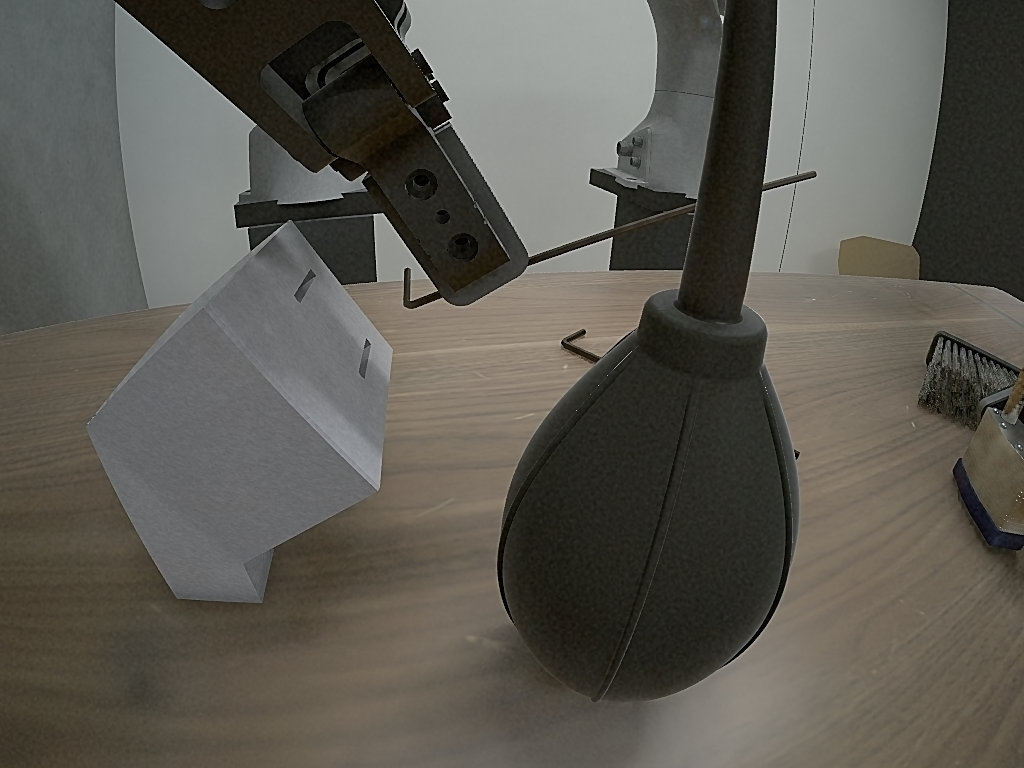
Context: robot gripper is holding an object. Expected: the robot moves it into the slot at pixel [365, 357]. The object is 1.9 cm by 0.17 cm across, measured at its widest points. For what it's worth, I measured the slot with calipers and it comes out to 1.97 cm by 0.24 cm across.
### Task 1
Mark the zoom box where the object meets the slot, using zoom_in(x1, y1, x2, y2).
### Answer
zoom_in(190, 80, 660, 550)
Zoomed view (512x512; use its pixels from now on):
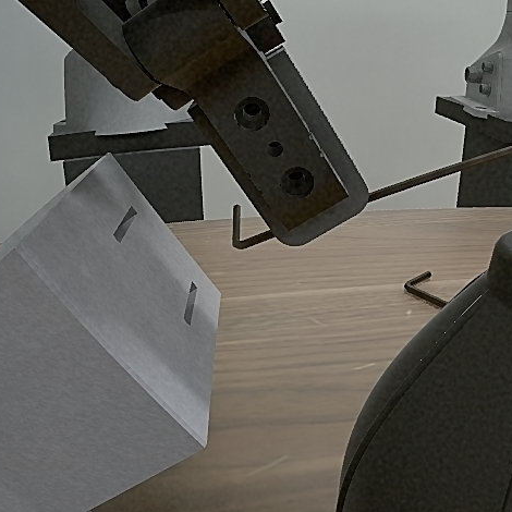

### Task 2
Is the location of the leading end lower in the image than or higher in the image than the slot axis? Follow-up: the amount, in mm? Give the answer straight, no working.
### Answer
higher, 9.5 mm

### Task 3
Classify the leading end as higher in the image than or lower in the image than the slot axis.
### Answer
higher

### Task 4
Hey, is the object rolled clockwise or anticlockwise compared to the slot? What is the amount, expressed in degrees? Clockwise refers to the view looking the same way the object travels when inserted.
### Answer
anticlockwise, 11 degrees

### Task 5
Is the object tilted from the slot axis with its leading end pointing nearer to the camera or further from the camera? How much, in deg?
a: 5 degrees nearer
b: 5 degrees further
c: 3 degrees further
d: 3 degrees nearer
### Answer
d

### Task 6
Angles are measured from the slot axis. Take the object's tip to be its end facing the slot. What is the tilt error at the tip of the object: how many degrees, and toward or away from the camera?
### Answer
3° toward the camera

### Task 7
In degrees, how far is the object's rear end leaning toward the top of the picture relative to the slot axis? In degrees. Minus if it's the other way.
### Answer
-11

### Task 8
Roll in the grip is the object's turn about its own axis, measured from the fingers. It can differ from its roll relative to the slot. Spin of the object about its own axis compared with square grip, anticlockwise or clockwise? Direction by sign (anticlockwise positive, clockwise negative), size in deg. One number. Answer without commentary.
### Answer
+10

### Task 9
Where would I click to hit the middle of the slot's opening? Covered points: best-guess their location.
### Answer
(190,302)

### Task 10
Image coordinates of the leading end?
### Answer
(231,228)

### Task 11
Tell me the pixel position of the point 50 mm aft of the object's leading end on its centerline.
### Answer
(429,156)

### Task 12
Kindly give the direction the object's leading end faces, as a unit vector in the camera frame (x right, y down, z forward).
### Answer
[-0.94, 0.34, 0.06]

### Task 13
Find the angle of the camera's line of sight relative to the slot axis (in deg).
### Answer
69 degrees

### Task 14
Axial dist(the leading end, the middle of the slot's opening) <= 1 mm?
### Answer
no

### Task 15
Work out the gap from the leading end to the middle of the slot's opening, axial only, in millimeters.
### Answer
17.8 mm

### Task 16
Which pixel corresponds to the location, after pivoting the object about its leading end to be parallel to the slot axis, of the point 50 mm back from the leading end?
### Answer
(412,119)

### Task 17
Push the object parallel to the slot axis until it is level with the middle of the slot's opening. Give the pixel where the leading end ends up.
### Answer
(173,267)

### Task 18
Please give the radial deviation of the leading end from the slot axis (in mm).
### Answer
9.9 mm
